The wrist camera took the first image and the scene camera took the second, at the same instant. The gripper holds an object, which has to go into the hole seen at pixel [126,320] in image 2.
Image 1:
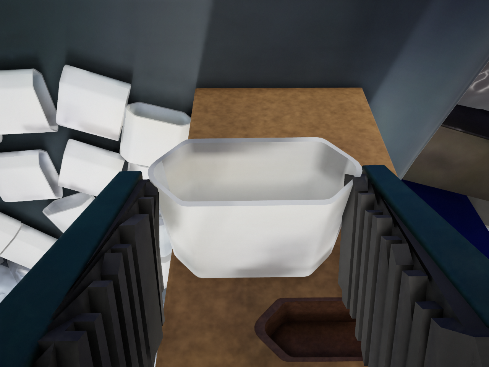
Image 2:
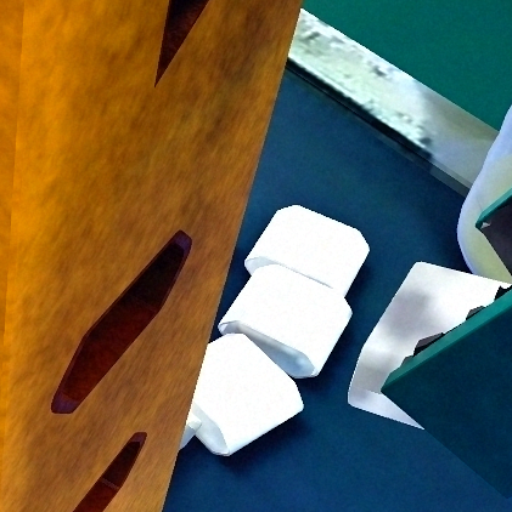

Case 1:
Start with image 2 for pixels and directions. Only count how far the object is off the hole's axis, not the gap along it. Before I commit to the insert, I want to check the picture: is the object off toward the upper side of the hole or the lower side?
It's off toward the upper side in the picture.

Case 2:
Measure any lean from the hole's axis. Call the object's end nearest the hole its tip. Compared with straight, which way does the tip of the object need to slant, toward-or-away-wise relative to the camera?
Toward the camera

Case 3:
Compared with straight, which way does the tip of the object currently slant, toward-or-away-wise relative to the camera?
Away from the camera

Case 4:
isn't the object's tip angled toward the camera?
no

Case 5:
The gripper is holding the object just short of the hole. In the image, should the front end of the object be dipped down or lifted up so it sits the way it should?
up

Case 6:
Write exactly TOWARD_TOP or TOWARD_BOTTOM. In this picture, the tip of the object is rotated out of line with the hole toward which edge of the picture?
TOWARD_BOTTOM

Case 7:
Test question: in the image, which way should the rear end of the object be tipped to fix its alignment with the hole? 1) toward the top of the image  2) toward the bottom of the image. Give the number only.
2

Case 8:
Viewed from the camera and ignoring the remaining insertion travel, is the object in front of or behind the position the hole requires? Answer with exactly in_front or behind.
behind

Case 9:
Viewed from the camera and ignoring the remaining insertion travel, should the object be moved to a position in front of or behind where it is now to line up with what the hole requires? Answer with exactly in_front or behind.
in_front
